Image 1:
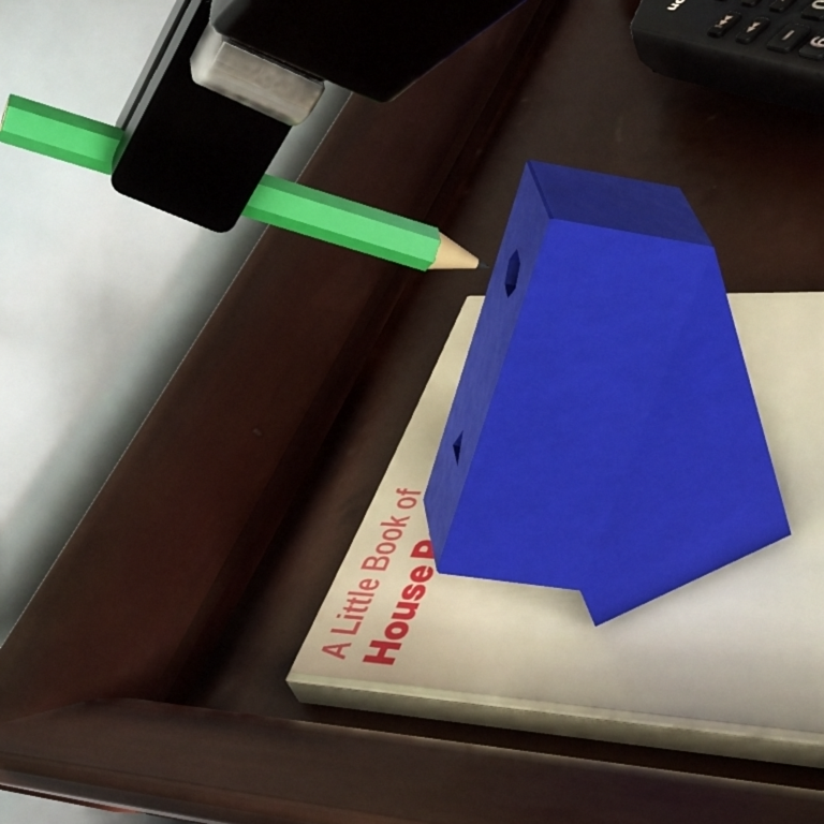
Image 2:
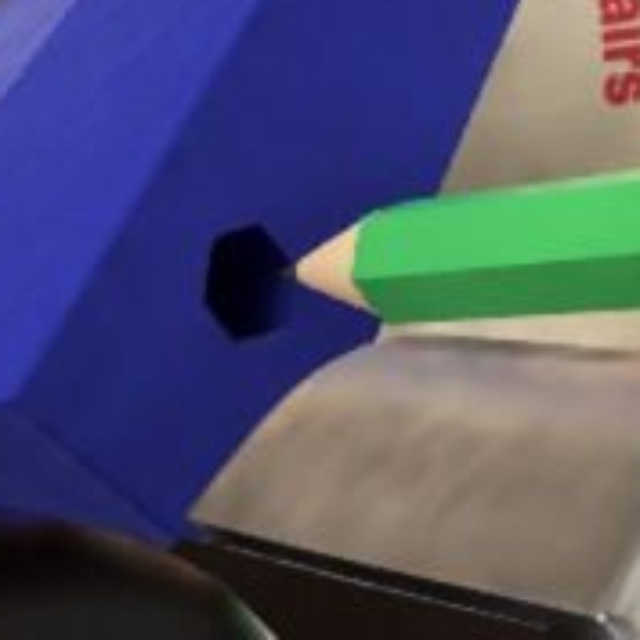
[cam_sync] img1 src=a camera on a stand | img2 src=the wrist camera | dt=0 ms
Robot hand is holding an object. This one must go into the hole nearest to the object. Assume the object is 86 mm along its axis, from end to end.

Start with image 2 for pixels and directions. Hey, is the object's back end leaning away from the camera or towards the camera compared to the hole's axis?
Towards
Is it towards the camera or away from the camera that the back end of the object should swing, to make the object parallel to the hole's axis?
Away
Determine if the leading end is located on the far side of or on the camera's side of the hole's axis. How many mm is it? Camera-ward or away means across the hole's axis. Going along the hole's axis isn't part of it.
Camera's side, 2 mm
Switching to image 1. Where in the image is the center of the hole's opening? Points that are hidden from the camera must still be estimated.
(512, 273)
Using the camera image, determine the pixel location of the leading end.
(488, 267)
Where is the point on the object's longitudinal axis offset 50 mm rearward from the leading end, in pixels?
(220, 184)
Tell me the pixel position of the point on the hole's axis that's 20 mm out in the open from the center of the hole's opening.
(404, 255)
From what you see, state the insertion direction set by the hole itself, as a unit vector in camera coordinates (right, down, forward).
[0.97, 0.14, 0.22]
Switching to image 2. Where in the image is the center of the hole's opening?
(251, 285)
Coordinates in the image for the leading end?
(283, 273)
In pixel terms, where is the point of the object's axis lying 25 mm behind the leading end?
(560, 245)
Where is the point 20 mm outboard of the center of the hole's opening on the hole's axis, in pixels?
(476, 233)
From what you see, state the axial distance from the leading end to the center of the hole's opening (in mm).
5 mm
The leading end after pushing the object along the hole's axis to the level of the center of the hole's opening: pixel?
(231, 285)
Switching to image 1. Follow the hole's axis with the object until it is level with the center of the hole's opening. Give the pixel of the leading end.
(515, 271)
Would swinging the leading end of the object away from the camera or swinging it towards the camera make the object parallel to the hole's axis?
Towards
